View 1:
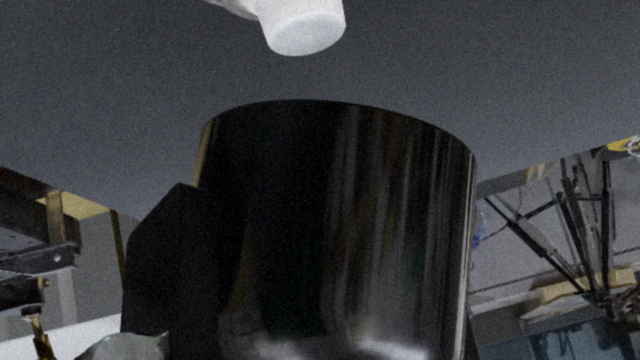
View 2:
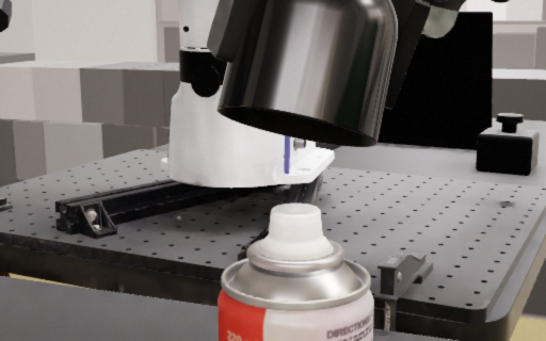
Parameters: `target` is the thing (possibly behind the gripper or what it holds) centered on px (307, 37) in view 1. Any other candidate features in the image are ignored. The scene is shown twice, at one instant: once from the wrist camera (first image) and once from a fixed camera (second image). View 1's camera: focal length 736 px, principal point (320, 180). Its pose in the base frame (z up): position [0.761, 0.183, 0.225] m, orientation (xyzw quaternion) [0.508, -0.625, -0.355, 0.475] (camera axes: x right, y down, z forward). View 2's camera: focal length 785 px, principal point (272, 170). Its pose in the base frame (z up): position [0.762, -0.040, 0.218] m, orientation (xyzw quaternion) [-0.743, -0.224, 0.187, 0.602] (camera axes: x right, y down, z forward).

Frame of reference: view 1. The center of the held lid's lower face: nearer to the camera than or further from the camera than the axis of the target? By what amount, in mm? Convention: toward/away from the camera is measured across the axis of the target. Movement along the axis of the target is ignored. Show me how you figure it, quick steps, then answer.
View 1: leading end at (337, 158), target at (307, 37)
View 2: leading end at (296, 128), target at (295, 208)
Let g be the gap along the axis, d the offset away from view 1's camera, and s the offset to the right in view 1
s ≈ -0.3 mm
In view 1 it looks 23.5 mm out along the axis: 0.88 g + 0.47 d = 23.5
In view 2 it looks 0.4 mm across the axis (right is positive): -0.88 d - 0.47 s = 0.4
Solving: g = 26.9 mm, d = -0.3 mm
Answer: 0.3 mm nearer
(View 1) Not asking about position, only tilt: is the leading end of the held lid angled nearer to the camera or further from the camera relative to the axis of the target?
Further
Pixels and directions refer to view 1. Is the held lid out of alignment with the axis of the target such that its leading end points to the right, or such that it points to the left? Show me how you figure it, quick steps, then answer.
Leading end at (337, 158)
30 mm back along its center line: (318, 313)
If it were straight, that would be at (377, 310)
The difference has a component of 57.4 px to the left
At about 5.55 px/mm, that's 57.4 / 5.55 = 10.3 mm
Its rear end leans asin(10.3 / 30) = 20° that way, so its leading end points to the right
Answer: Right
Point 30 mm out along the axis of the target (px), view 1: (343, 173)
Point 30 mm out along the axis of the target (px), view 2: (295, 118)
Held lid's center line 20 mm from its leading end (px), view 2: (309, 68)
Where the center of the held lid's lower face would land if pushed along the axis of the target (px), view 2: (296, 208)
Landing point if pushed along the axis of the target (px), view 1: (306, 37)
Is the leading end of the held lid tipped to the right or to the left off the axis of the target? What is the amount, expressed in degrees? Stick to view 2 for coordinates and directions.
12° left
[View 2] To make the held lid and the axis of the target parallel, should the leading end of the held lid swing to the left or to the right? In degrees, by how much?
12° right
